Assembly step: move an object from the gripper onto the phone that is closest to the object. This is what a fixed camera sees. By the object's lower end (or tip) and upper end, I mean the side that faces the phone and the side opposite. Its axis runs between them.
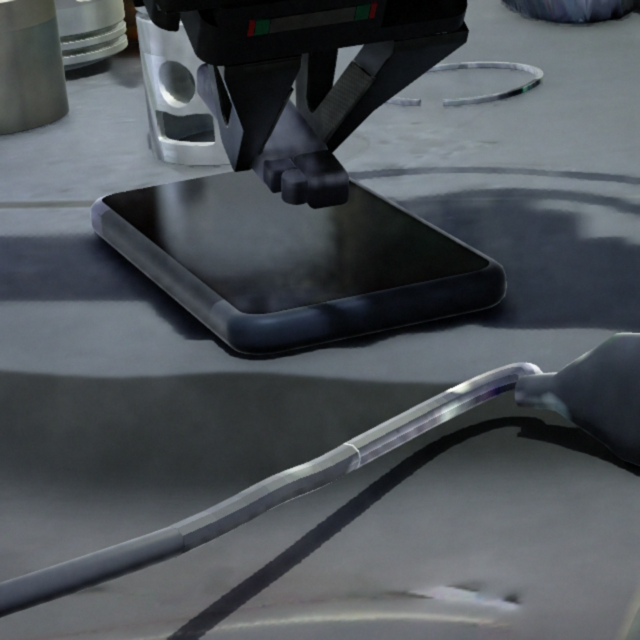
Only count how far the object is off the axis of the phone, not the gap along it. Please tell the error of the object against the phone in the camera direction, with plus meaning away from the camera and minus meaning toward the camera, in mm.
+6.2 mm
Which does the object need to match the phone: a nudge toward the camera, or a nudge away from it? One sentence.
It needs a nudge toward the camera.
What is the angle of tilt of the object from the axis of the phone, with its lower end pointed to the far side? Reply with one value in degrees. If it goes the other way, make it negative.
14
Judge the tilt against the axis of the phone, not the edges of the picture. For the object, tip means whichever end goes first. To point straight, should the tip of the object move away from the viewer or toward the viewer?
toward
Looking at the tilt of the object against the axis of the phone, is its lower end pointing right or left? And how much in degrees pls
Left, 5°
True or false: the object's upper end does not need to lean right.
true
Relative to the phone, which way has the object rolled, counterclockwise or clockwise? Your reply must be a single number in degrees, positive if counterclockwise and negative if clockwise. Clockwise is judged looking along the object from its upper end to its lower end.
-1
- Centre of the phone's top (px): (281, 228)
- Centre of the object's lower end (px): (269, 148)
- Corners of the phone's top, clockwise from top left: (84, 196), (314, 153), (513, 266), (240, 322)
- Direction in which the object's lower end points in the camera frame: [-0.01, 0.85, 0.52]
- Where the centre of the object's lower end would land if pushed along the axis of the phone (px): (277, 223)
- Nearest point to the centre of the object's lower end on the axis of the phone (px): (273, 153)
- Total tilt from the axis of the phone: 15°
